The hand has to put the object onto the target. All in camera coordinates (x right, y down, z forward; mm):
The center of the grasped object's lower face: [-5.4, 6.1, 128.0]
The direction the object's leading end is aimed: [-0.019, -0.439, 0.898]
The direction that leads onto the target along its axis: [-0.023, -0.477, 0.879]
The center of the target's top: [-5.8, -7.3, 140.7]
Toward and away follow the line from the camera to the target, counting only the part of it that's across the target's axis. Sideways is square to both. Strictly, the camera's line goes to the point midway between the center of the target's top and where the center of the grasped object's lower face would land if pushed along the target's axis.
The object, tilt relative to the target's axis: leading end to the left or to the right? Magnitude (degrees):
Right, 0.4°
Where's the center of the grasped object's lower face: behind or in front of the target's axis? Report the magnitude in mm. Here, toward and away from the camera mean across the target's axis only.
Behind, 5.8 mm
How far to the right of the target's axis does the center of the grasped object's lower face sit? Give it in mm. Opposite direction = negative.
0.3
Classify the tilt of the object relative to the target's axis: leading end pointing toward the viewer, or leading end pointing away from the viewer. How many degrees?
Away, 2.4°
